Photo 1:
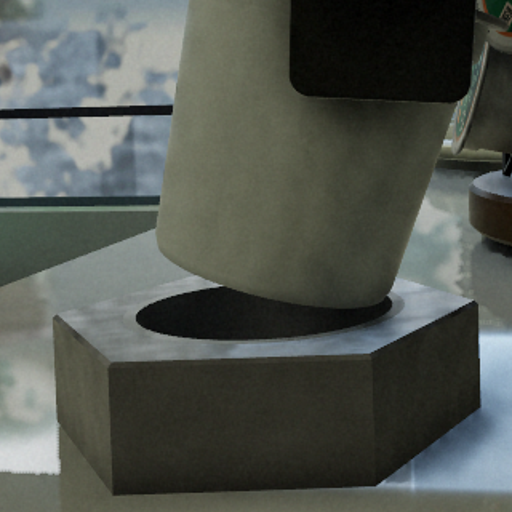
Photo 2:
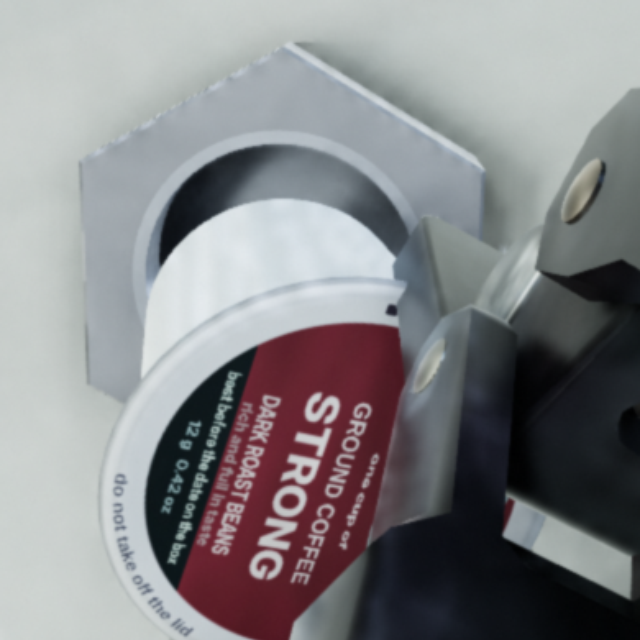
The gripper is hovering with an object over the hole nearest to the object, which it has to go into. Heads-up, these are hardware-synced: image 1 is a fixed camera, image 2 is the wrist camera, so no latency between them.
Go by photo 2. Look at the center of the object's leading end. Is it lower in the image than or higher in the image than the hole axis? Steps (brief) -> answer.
Leading end at [277, 317], hole at [282, 280]
Gap along the axis ≈ 6.6 mm
Pushed straight in, it lands at [280, 305]
Its miss has a component of 24.8 px toward the bottom of the picture
Scale that way ≈ 6.71 px/mm
Offset = 24.8 / 6.71 = 3.7 mm
Final answer: Lower
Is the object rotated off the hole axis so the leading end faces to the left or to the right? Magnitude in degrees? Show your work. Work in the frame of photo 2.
Leading end at [277, 317]
30 mm back along its center line: [315, 425]
If it were straight, that would be at [260, 384]
The difference has a component of 53.7 px to the right
At about 8.58 px/mm, that's 53.7 / 8.58 = 6.3 mm
Its tail end leans asin(6.3 / 30) = 12° that way, so its leading end points to the left
Final answer: Left, 12°
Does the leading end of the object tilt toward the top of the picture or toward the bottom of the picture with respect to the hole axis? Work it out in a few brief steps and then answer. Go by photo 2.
Leading end at [277, 317]
30 mm back along its center line: [315, 425]
If it were straight, that would be at [260, 384]
The difference has a component of 44.5 px toward the bottom of the picture
At about 8.12 px/mm, that's 44.5 / 8.12 = 5.5 mm
Its tail end leans asin(5.5 / 30) = 11° that way, so its leading end points toward the top of the picture
Final answer: Up
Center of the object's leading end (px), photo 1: [272, 268]
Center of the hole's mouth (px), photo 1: [266, 307]
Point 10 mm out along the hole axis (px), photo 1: [263, 243]
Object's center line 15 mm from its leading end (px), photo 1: [296, 173]
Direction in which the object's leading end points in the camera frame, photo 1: [-0.25, 0.97, 0.08]
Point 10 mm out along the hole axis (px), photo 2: [277, 297]
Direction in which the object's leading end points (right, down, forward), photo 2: [-0.23, -0.42, 0.88]
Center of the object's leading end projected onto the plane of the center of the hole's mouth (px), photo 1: [274, 311]
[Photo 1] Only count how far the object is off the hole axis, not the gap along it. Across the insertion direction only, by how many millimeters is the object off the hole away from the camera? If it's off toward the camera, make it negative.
-3.5 mm
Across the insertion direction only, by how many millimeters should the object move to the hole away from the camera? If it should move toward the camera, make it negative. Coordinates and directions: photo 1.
+3.5 mm
